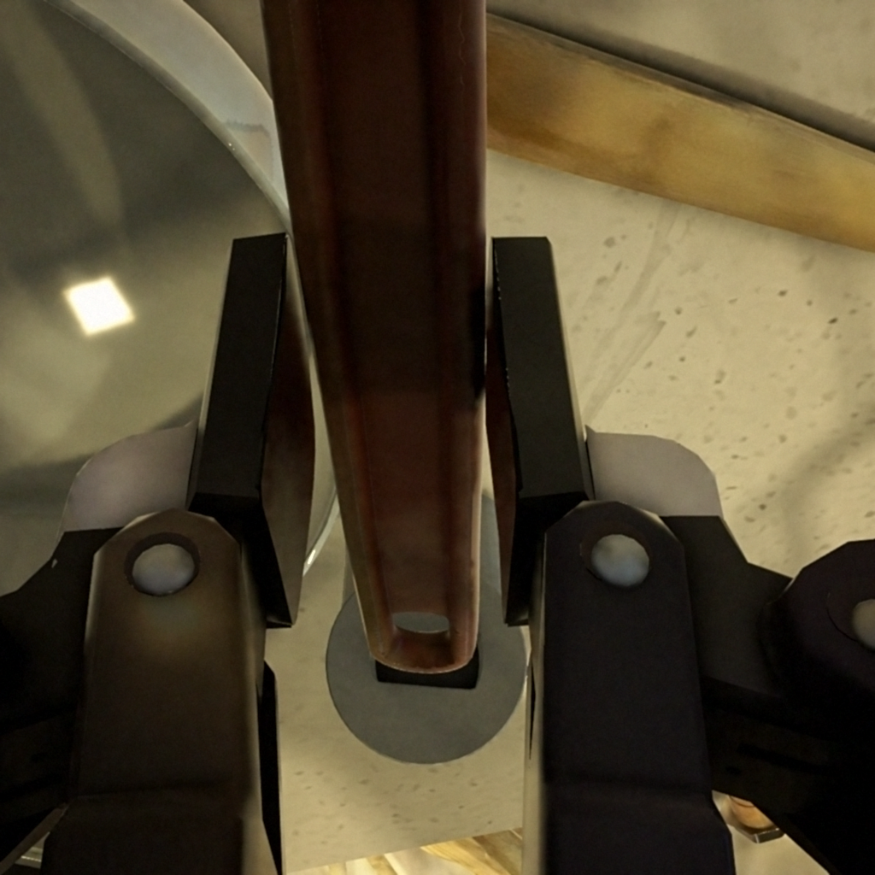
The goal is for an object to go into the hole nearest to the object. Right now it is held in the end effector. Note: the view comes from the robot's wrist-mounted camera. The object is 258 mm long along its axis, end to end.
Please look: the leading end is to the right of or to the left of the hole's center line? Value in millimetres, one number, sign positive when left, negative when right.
+0.2

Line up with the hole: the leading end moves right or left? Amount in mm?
right, 0.2 mm

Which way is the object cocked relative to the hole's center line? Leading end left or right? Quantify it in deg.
right, 1°

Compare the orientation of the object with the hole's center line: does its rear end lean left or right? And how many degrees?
left, 1°

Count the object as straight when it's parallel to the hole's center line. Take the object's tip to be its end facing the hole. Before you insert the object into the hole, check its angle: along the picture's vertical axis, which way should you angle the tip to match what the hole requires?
Up

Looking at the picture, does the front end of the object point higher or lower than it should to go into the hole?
lower

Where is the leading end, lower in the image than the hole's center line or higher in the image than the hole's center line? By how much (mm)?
lower, 2.3 mm

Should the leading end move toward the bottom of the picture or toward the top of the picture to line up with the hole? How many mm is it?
up, 2.3 mm

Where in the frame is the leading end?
(423, 657)

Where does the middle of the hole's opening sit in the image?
(426, 660)

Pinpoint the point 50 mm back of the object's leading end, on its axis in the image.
(416, 538)

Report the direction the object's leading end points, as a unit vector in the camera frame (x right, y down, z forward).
[0.01, 0.55, 0.84]

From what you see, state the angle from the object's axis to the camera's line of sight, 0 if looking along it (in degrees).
21°

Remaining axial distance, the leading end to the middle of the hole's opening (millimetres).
Unclear when looking along the axis: about 27 to 52 mm. A side view would settle it.

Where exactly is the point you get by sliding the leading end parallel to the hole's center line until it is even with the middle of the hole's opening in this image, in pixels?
(425, 670)

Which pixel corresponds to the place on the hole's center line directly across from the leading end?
(424, 645)

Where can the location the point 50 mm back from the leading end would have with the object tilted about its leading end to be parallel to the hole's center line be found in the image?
(419, 630)
